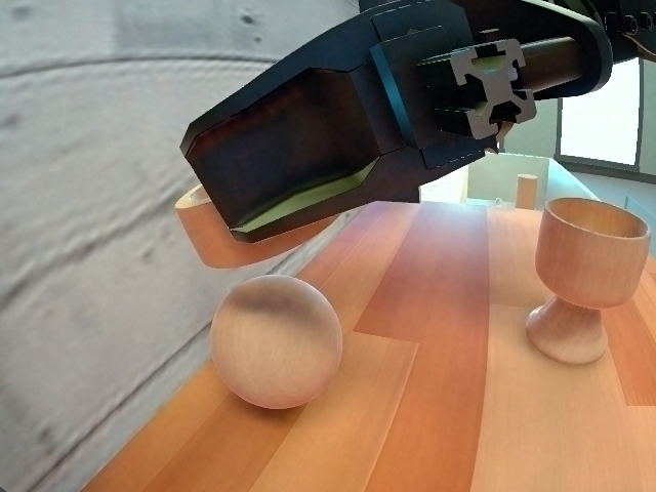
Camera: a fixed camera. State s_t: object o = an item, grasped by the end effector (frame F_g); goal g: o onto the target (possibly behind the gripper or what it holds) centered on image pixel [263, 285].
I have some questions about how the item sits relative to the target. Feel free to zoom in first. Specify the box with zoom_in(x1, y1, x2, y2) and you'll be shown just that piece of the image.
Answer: zoom_in(180, 130, 390, 340)
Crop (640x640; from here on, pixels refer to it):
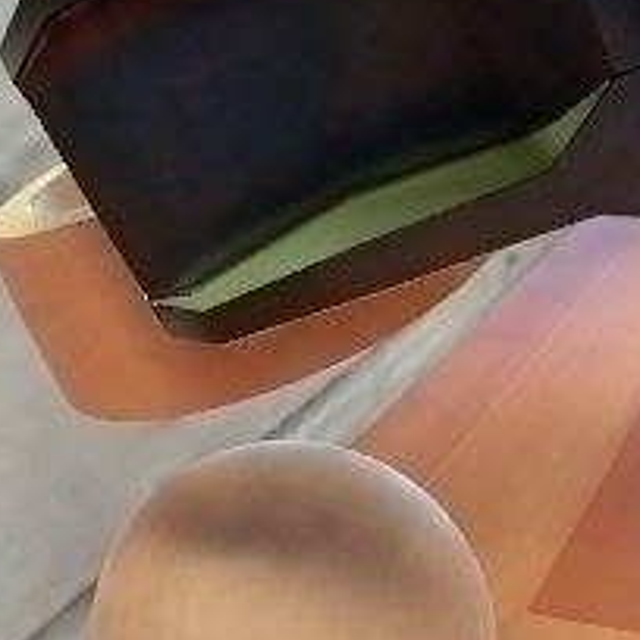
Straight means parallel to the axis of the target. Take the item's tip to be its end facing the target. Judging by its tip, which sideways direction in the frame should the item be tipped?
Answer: Left
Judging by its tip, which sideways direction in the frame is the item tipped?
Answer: Right
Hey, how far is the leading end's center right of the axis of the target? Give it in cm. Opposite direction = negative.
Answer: 0.49
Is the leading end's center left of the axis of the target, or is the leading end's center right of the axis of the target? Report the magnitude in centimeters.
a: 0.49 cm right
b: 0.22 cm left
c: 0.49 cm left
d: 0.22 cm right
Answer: a
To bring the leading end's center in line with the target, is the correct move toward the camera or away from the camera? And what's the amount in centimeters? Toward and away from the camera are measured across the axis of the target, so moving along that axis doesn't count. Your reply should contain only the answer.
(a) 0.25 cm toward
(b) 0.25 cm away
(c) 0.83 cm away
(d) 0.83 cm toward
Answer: a
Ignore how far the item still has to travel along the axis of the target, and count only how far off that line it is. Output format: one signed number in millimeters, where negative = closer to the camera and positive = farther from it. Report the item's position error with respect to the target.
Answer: 2.5
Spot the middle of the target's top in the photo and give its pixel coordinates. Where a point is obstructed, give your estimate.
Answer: [253, 472]
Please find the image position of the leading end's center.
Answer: [277, 287]
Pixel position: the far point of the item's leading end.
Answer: [262, 226]
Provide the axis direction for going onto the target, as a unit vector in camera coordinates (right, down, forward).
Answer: [0.08, 0.91, 0.41]
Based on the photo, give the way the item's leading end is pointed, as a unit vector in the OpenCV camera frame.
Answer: [0.31, 0.85, 0.43]
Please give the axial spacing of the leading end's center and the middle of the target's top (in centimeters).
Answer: 1.61
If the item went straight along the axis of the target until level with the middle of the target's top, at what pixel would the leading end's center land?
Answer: [304, 449]
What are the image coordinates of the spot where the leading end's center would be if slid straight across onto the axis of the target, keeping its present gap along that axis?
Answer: [221, 306]
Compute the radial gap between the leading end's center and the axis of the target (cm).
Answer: 0.55
